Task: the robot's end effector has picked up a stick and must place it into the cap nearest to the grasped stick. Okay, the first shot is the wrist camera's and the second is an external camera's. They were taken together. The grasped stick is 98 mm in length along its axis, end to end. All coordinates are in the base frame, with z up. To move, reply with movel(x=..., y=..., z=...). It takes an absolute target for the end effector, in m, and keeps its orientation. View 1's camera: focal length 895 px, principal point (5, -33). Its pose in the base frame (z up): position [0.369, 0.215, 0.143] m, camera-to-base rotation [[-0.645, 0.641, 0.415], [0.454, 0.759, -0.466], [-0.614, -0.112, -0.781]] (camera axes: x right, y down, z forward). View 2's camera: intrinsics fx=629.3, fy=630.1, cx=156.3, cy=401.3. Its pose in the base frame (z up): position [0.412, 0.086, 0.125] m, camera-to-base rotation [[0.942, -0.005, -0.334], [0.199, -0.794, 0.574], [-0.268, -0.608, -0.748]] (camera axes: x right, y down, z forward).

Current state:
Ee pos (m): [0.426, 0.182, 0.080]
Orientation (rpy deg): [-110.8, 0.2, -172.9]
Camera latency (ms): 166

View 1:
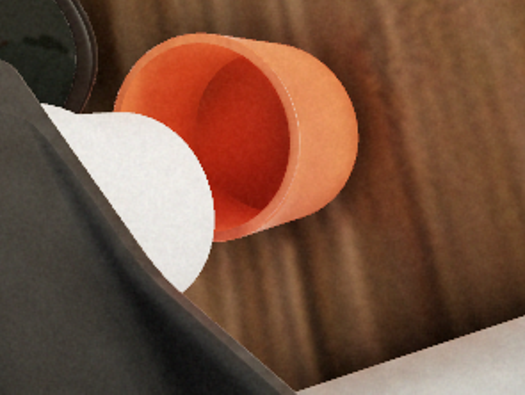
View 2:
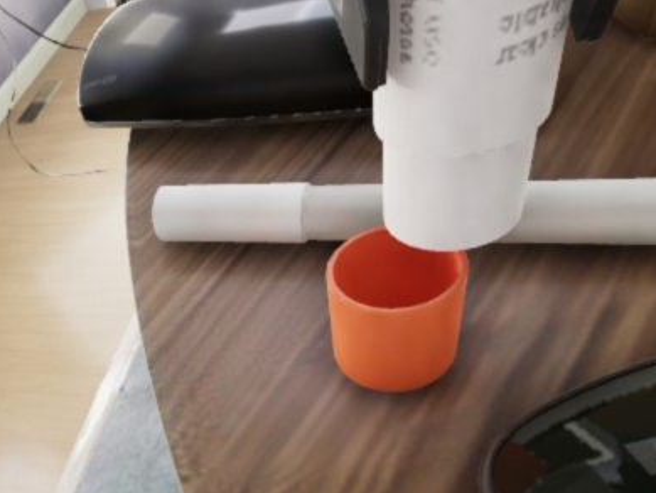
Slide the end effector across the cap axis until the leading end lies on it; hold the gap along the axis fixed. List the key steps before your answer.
Now at [0.426, 0.182, 0.080]
Move by [-0.010, -0.004, 0.000]
x: 0.426 - 0.010 = 0.416
y: 0.182 - 0.004 = 0.178
z: 0.080 + 0.000 = 0.080
Answer: movel(x=0.416, y=0.178, z=0.080)

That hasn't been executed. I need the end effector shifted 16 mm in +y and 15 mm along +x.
movel(x=0.441, y=0.198, z=0.080)
